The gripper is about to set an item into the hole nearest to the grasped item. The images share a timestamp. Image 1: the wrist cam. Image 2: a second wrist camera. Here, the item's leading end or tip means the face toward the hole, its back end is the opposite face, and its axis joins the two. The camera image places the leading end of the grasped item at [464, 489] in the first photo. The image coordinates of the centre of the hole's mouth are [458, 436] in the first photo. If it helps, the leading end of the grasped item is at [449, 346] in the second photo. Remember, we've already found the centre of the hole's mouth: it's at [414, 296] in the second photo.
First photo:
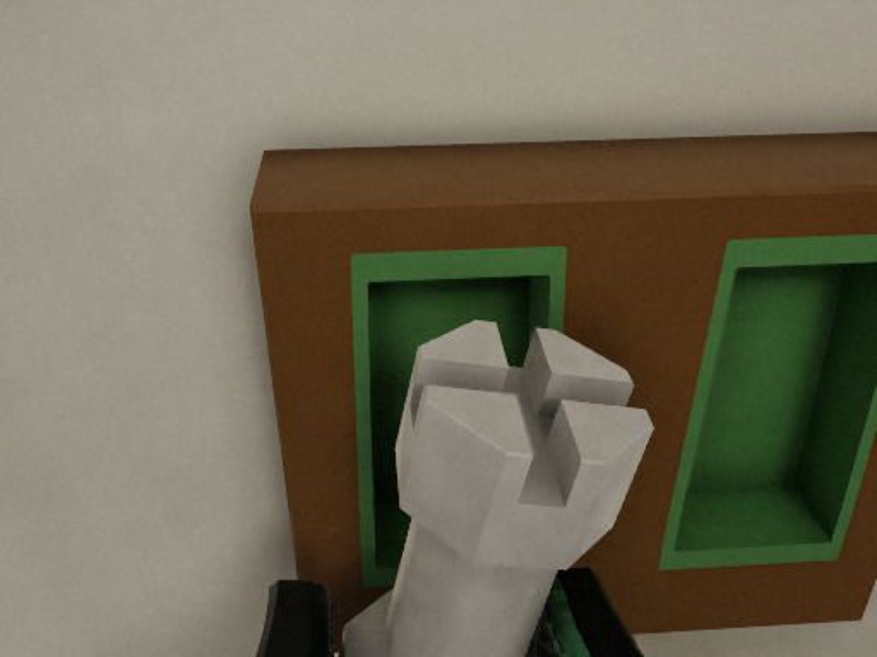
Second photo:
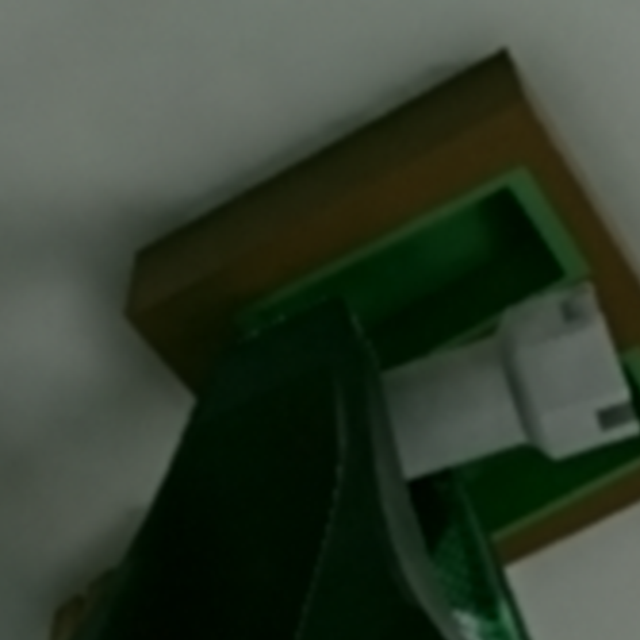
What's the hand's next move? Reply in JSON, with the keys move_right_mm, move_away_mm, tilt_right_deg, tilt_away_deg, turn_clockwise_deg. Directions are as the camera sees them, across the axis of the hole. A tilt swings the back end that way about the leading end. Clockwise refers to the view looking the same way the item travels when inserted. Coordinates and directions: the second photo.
{"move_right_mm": -4.1, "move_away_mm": 2.4, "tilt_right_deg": 0, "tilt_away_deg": -1, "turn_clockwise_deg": -12}
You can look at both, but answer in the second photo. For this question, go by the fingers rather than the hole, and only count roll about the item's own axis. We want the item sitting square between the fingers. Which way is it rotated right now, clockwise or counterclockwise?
Right now it's rotated clockwise, by 9.9°.
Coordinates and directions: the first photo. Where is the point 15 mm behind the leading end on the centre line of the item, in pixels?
[482, 596]
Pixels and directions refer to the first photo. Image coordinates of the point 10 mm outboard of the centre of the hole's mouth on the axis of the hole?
[465, 490]
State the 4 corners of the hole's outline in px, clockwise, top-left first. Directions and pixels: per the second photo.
[256, 313], [505, 179], [570, 279], [330, 404]
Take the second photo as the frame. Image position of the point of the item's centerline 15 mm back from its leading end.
[465, 425]
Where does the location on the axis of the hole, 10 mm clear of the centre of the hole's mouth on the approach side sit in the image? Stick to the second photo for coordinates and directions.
[421, 339]
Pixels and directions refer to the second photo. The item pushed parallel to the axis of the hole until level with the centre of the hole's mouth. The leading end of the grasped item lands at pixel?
[437, 280]
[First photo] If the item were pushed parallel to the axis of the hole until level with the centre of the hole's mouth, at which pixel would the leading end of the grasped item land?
[452, 407]
